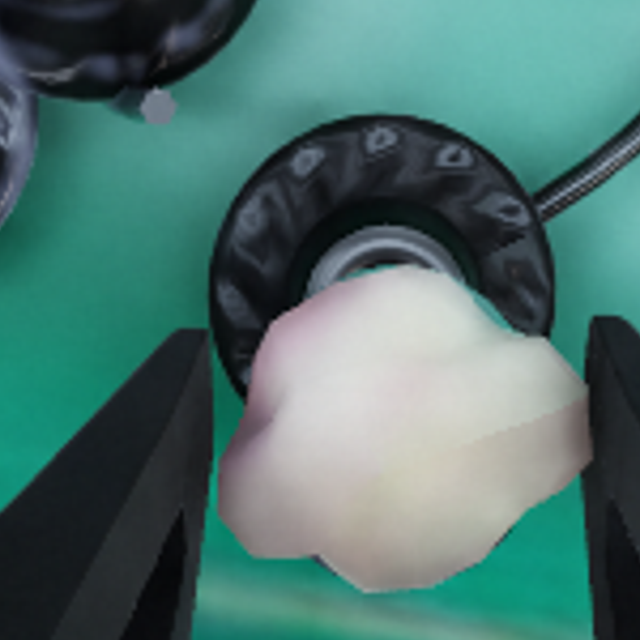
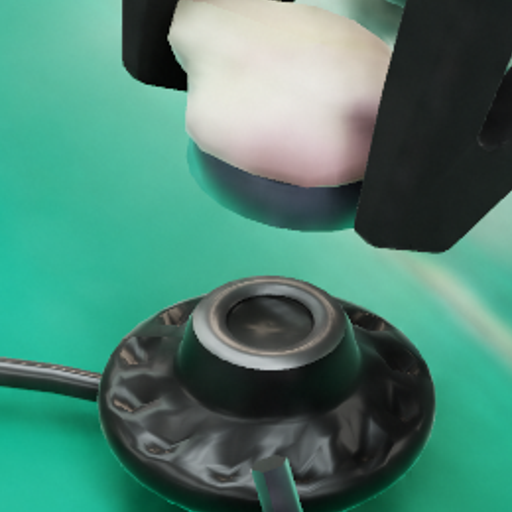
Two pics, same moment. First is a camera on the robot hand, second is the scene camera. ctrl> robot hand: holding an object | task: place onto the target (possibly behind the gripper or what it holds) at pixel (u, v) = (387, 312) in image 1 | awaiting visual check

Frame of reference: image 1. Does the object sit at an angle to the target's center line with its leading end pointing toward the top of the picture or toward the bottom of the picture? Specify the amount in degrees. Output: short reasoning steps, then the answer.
Leading end at (397, 404)
10 mm back along its center line: (394, 447)
If it were straight, that would be at (403, 438)
The difference has a component of 8.5 px toward the bottom of the picture
At about 12.56 px/mm, that's 8.5 / 12.56 = 0.7 mm
Its rear end leans asin(0.7 / 10) = 4° that way, so its leading end points toward the top of the picture
Answer: 4° up
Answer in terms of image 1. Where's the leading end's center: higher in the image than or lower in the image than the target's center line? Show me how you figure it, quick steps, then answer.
Leading end at (397, 404), target at (387, 312)
Gap along the axis ≈ 19.8 mm
Pushed straight on, it lands at (387, 351)
Its miss has a component of 39.0 px toward the bottom of the picture
Scale that way ≈ 9.66 px/mm
Offset = 39.0 / 9.66 = 4.0 mm
Answer: Lower
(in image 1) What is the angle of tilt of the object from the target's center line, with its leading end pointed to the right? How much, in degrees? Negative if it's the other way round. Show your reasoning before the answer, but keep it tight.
Leading end at (397, 404)
10 mm back along its center line: (394, 447)
If it were straight, that would be at (403, 438)
The difference has a component of 8.3 px to the left
At about 12.08 px/mm, that's 8.3 / 12.08 = 0.7 mm
Its rear end leans asin(0.7 / 10) = 4° that way, so its leading end points to the right
Answer: 4
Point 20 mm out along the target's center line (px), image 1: (396, 358)
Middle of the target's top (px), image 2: (270, 317)
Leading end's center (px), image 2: (298, 166)
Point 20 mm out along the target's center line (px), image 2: (271, 177)
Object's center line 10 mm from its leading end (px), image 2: (308, 91)
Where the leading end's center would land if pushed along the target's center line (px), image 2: (295, 303)
